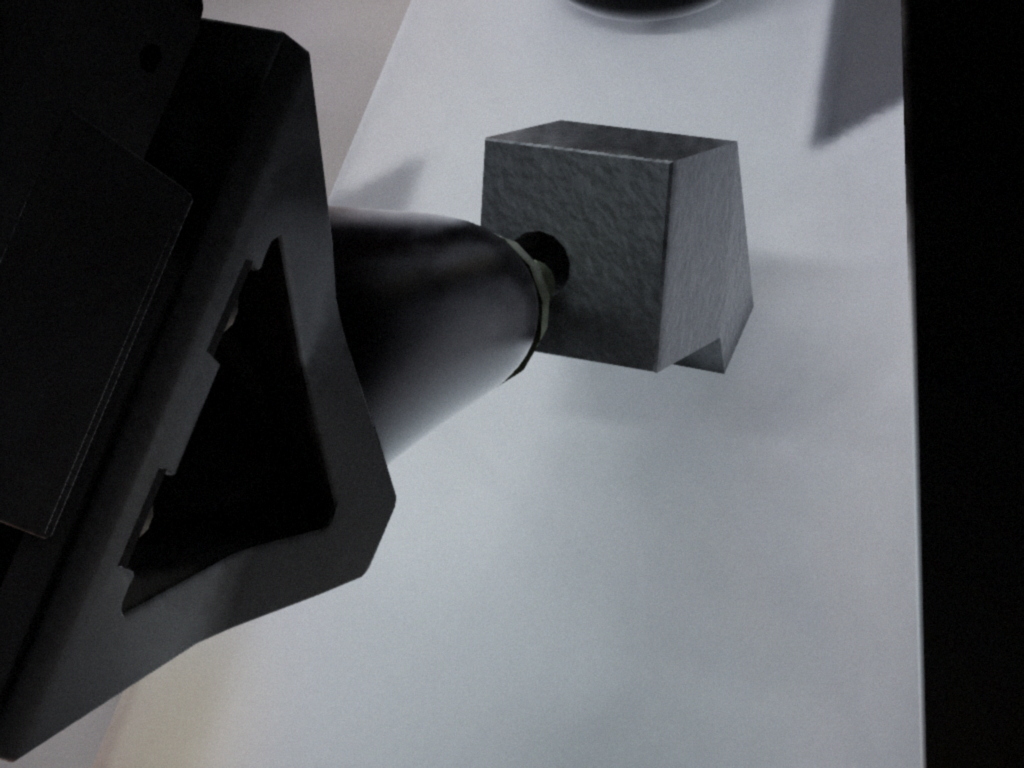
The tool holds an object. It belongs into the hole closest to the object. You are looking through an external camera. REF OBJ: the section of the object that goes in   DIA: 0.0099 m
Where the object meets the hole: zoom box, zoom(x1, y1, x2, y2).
zoom(410, 190, 610, 390)
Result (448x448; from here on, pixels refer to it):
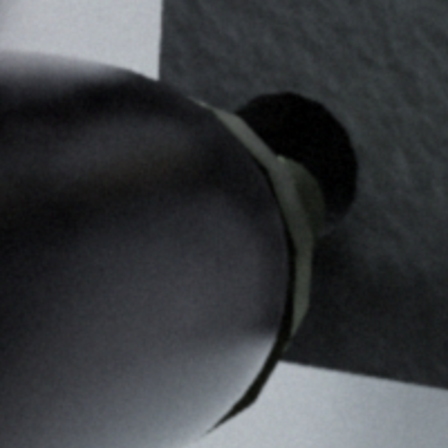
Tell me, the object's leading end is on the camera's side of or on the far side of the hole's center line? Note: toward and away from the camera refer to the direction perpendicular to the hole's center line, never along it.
far side
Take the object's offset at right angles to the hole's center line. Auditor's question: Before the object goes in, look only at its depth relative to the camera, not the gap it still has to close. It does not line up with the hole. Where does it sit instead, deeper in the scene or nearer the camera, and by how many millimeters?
Deeper in the scene, 1 mm
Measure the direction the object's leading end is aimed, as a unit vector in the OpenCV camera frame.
[0.45, -0.23, 0.87]
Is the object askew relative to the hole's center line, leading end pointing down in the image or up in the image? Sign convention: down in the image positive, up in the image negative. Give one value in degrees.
-1
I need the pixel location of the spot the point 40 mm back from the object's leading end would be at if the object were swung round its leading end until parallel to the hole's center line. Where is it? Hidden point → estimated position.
(41, 301)
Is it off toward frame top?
No
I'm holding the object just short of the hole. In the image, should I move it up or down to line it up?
up
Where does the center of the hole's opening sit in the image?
(286, 169)
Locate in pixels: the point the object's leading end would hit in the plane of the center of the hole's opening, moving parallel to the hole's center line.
(286, 204)
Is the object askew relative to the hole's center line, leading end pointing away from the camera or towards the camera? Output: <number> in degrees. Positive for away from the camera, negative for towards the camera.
-1
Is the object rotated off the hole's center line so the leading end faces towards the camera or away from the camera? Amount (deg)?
towards, 1°
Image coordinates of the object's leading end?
(278, 207)
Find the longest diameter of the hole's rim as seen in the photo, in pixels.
155 px
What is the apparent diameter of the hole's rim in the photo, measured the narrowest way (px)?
137 px
